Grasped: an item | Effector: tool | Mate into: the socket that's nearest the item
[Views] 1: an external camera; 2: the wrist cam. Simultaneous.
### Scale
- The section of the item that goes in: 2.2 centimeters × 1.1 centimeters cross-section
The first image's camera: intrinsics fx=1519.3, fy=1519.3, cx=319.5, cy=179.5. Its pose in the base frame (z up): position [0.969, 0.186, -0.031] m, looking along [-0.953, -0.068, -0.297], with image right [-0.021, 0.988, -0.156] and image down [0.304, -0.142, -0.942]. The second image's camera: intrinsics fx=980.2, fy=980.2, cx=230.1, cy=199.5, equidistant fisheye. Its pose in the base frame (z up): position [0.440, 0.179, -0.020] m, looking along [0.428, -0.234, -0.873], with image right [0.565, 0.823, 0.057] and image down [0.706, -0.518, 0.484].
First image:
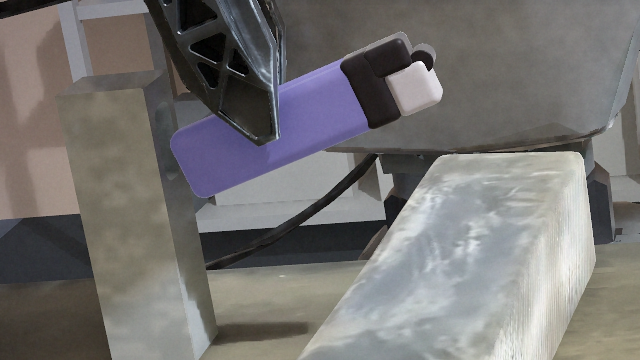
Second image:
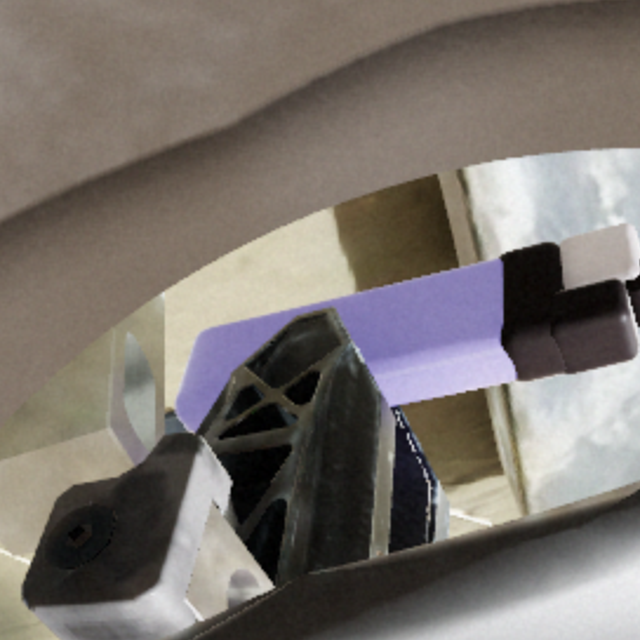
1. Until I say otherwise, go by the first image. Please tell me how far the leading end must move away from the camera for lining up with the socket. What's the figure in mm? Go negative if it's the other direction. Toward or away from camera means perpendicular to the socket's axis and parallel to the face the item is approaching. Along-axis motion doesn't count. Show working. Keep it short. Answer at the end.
The first image: leading end at x=183, y=167, socket at x=167, y=140
The second image: leading end at x=191, y=385, socket at x=140, y=390
Let g be the gap along the axis, d the offset away from the first image's camera, and s the offset downward in the first image
s ≈ 8.5 mm
In the first image it looks 4.0 mm out along the axis: 0.92 g + 0.38 d = 4.0
In the second image it looks 1.9 mm across the axis (down is positive): -0.94 d - 0.35 s = 1.9
Solving: g = 6.5 mm, d = -5.2 mm
So: 5.2
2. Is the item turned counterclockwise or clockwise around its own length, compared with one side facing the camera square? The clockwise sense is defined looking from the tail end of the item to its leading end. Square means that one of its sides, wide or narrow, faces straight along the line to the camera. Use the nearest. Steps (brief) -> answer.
Across its leading end, its midline runs from x=168, y=138 to x=198, y=196
Square to the camera, that would run from x=170, y=136 to x=196, y=198
So it's rolled about 12° counterclockwise
So: Counterclockwise
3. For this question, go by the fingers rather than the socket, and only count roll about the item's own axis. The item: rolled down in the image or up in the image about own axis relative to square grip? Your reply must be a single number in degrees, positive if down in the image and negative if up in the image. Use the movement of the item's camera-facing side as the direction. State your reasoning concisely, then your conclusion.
Across its leading end, its midline runs from x=168, y=138 to x=198, y=196
Square in the fingers, that would run from x=168, y=137 to x=198, y=197
So it's rolled about 2° down in the image
So: 2
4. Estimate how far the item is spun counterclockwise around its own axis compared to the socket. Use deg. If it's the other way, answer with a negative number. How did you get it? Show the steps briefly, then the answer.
Across its leading end, its midline runs from x=168, y=138 to x=198, y=196
Matched to the socket, that would run from x=168, y=138 to x=198, y=197
So it's rolled about 1° counterclockwise
So: 1
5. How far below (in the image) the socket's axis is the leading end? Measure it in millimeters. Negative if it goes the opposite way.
8.5
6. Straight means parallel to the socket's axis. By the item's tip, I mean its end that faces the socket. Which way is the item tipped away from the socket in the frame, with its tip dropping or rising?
dropping
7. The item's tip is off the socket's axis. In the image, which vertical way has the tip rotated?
Down
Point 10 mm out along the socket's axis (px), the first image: x=198, y=138
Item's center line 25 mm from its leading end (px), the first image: x=256, y=136
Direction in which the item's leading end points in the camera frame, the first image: [-0.89, 0.36, 0.28]
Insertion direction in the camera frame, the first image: [-0.96, 0.07, 0.29]
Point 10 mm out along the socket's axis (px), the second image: x=194, y=373
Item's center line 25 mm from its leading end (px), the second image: x=317, y=359
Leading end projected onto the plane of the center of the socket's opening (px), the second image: x=157, y=396
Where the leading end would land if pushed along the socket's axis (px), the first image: x=163, y=169
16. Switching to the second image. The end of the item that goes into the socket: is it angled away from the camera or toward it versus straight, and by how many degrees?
Away from the camera, 16°
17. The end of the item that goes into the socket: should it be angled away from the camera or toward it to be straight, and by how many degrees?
Toward the camera, 16°
